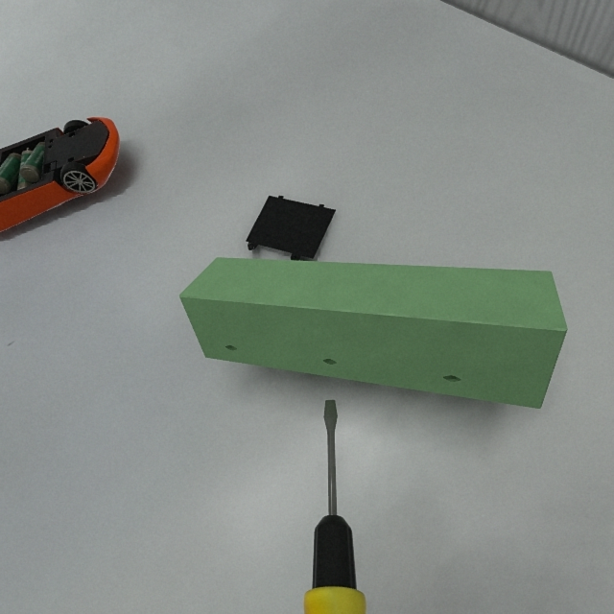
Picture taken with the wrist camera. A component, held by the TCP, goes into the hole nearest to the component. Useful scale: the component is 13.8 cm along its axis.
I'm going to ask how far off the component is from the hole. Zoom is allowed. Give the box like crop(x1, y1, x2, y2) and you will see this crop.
crop(250, 320, 410, 480)
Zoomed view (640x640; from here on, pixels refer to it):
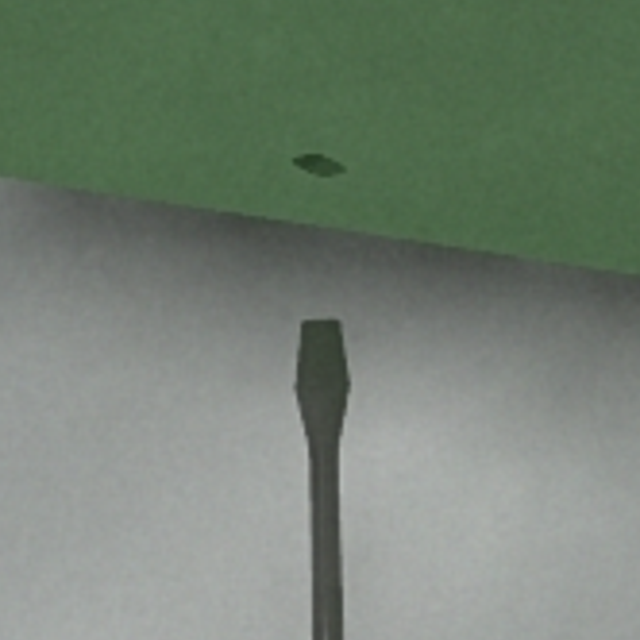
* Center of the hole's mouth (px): [319, 165]
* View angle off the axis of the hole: 49.0°
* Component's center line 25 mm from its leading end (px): [326, 550]
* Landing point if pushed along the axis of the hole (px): [367, 190]
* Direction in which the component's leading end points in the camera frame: [0.03, -0.64, 0.77]
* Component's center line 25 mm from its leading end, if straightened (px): [243, 534]

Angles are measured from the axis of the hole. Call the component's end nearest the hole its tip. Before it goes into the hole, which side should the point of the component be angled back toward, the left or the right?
It should be angled back toward the right.

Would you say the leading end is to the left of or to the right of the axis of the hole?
Right
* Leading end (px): [320, 320]
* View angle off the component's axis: 53.9°
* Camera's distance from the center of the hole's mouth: 17.1 cm
